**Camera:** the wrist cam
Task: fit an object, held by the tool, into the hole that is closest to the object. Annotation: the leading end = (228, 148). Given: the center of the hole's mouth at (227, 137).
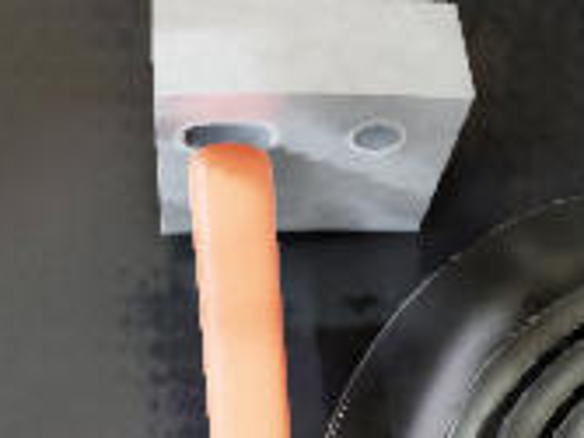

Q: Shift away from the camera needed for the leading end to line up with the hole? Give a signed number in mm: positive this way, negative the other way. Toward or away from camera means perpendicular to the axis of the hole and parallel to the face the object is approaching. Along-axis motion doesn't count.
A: -2.0

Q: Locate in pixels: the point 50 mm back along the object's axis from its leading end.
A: (244, 363)

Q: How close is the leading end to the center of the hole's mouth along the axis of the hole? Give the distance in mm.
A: 1.5 mm

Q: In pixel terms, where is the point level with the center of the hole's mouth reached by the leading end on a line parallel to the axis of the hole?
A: (228, 142)
